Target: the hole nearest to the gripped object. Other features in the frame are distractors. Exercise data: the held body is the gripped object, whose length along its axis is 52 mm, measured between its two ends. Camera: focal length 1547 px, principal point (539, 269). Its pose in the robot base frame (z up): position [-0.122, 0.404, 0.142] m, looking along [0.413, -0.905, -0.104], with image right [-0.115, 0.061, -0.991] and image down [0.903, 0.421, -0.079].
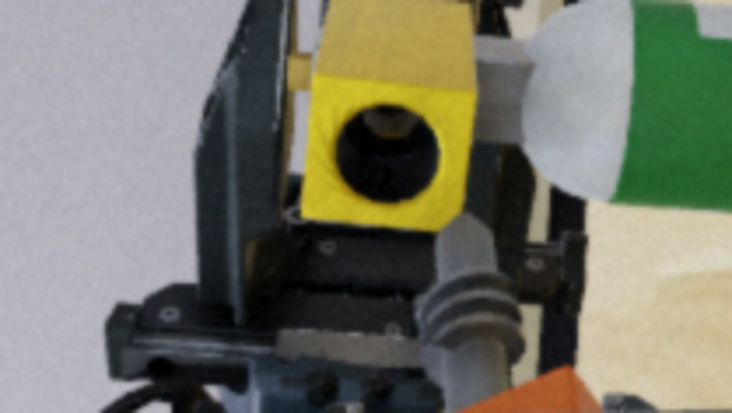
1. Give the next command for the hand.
Swing the gripped object's back end 15.2° towards the camera, pivoting on its leading end. Shift the gripped object 9 mm left and 7 mm towards the camera. Then slide it straight in.

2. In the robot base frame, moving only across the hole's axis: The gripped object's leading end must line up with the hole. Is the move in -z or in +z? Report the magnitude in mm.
+z, 10 mm

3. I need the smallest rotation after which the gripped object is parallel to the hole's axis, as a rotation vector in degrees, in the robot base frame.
[3, 0, 15]

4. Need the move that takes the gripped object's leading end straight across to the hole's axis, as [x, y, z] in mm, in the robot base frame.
[-6.4, 0.1, 9.9]

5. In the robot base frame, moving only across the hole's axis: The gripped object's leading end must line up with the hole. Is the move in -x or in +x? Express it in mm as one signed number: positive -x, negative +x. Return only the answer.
6

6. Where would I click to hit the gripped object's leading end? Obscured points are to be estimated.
(463, 219)

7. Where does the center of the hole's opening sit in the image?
(386, 155)

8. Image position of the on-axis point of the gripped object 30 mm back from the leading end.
(476, 390)

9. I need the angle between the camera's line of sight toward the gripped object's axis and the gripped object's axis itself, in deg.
38.4°

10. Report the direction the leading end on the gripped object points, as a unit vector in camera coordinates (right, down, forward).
[-0.08, -0.64, 0.76]

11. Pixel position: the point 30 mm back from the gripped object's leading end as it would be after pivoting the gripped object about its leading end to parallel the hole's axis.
(470, 330)
